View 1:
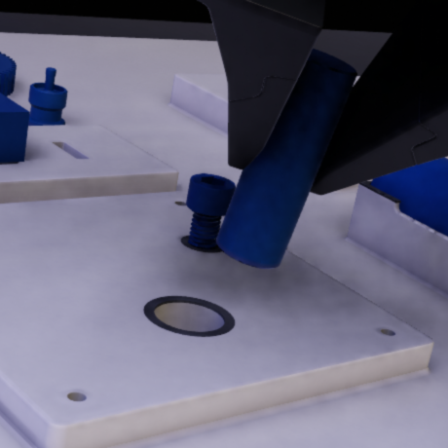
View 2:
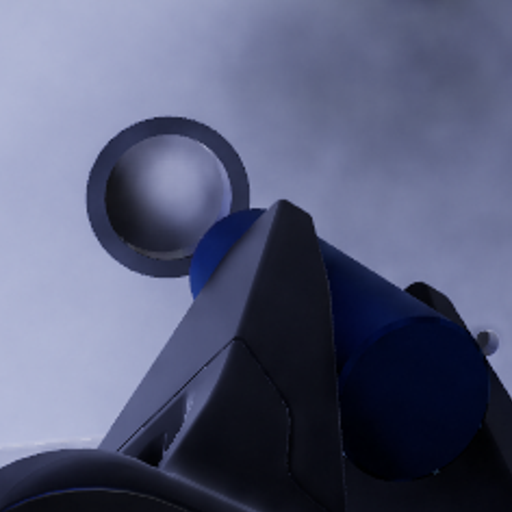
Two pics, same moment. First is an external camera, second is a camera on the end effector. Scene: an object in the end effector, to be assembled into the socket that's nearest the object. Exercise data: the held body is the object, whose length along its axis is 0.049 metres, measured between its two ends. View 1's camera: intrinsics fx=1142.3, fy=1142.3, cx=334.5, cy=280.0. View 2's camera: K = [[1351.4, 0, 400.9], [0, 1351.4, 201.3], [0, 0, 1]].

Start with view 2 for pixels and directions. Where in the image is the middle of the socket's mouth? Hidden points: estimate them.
(169, 197)

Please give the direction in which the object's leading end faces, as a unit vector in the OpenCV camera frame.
[-0.41, -0.20, 0.89]

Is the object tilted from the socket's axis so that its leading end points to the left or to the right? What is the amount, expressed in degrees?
Left, 8°

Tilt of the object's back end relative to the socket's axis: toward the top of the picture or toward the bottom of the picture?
Down

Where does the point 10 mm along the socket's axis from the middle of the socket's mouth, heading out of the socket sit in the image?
(178, 205)

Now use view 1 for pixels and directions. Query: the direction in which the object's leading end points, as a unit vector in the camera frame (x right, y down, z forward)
[-0.37, 0.87, 0.33]

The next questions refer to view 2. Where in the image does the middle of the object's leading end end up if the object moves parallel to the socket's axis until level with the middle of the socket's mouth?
(227, 249)

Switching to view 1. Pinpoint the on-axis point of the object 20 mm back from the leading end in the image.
(277, 177)

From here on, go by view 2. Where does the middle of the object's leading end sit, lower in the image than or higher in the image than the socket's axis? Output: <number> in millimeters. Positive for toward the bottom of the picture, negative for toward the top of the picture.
7

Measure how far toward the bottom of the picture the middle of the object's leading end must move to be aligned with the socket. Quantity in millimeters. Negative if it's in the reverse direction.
-7

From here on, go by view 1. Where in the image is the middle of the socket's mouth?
(189, 315)

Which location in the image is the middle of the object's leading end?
(247, 253)

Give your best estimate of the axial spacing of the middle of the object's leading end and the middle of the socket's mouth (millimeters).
19 mm

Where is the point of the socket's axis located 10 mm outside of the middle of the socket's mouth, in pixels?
(196, 277)

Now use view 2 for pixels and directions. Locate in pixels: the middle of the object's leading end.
(251, 270)

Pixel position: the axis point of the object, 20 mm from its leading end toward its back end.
(306, 314)

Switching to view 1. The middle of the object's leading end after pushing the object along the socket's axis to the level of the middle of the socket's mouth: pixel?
(233, 324)
